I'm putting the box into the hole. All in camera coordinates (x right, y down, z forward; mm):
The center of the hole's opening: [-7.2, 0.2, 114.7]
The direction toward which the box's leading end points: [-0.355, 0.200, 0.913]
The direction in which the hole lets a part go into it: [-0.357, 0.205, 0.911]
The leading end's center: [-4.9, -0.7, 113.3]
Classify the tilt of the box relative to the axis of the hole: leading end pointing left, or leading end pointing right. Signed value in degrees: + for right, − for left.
0.1

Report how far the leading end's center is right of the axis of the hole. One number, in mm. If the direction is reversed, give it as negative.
2

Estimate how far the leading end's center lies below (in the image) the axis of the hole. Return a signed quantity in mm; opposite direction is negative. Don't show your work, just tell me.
-1

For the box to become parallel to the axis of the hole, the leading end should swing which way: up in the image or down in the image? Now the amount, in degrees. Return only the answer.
down, 0.3°
